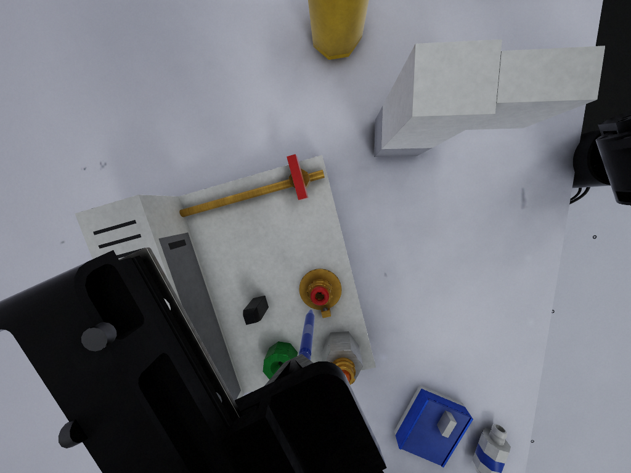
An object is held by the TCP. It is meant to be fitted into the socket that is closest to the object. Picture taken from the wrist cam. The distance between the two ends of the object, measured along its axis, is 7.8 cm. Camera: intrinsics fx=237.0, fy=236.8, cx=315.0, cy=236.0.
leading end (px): (310, 311)
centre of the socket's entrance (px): (319, 297)
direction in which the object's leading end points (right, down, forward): [0.04, -0.14, 0.99]
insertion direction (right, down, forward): [0.07, -0.14, 0.99]
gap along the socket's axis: 22.8 mm
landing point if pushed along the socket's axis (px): (312, 300)

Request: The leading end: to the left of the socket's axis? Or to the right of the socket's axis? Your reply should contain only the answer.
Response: left

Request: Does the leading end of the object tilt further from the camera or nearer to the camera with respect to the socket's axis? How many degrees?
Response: 0 deg

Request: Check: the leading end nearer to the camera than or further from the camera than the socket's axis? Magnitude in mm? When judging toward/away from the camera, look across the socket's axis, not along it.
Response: further, 4.4 mm

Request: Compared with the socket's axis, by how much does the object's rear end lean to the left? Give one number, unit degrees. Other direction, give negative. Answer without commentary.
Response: -1
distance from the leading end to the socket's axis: 7.3 mm
